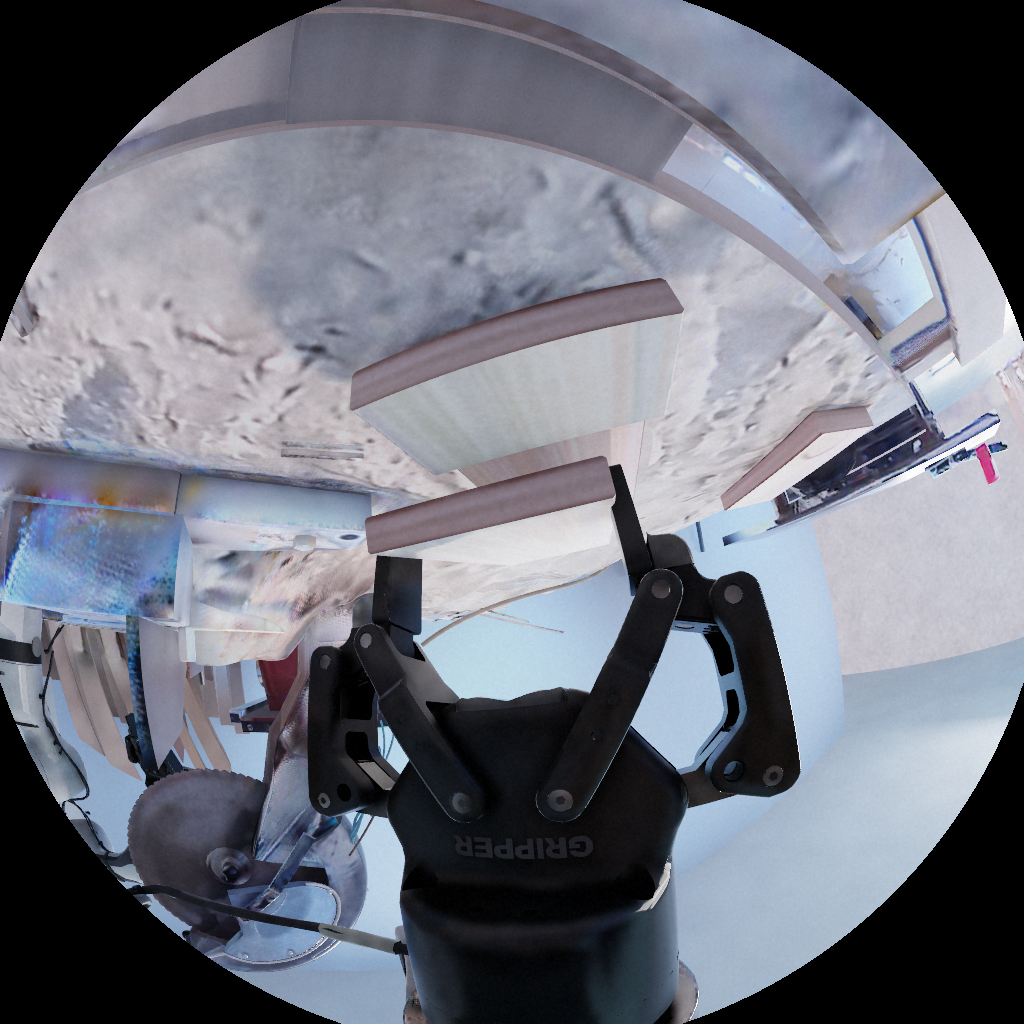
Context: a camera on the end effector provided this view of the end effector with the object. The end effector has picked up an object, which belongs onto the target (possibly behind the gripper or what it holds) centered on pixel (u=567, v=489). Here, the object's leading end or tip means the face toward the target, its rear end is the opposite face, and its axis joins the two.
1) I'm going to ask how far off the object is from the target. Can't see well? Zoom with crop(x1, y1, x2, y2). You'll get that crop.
crop(200, 200, 780, 780)
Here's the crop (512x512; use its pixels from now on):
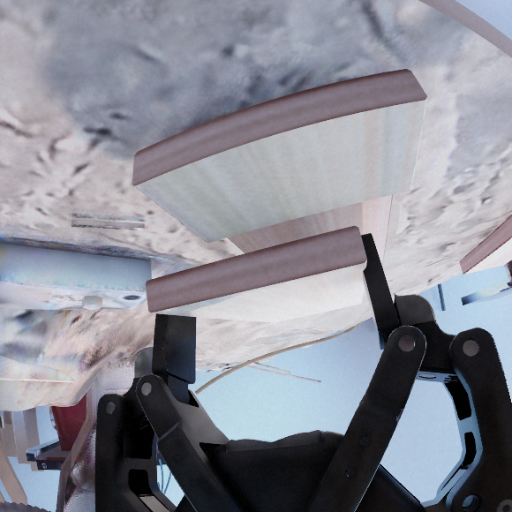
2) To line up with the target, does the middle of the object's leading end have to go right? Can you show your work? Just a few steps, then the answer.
Leading end at (294, 287), target at (324, 255)
Gap along the axis ≈ 14.4 mm
Pushed straight on, it lands at (289, 264)
Its miss has a component of 35.4 px left
Scale that way ≈ 1.71 px/mm
Offset = 35.4 / 1.71 = 20.7 mm
Final answer: Yes
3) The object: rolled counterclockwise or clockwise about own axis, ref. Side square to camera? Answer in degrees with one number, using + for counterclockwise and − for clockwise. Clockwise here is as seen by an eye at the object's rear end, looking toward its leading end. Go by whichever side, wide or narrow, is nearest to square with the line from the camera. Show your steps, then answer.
Across its leading end, its midline runs from (233, 301) to (359, 271)
Square to the camera, that would run from (230, 300) to (358, 273)
So it's rolled about 10° counterclockwise
Final answer: 10
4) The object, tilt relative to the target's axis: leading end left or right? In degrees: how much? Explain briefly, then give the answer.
Leading end at (294, 287)
10 mm back along its center line: (297, 304)
If it were straight, that would be at (297, 303)
The difference has a component of 0.2 px right
At about 1.75 px/mm, that's 0.2 / 1.75 = 0.1 mm
Its rear end leans asin(0.1 / 10) = 1° that way, so its leading end points left
Final answer: 1 degree left
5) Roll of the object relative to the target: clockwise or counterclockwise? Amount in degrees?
0 degrees
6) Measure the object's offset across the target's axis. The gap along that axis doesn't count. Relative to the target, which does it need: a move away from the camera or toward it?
toward
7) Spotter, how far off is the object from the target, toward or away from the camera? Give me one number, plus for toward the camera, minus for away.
-3.0 mm
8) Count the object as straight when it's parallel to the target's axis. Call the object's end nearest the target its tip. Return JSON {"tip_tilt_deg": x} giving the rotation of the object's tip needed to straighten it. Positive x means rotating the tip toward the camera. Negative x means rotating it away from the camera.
{"tip_tilt_deg": -6}
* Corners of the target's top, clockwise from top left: (193, 209), (399, 153), (381, 277), (292, 297)
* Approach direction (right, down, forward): [-0.16, -0.94, 0.30]
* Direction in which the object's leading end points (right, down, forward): [-0.19, -0.96, 0.20]
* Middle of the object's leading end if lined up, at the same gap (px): (329, 278)
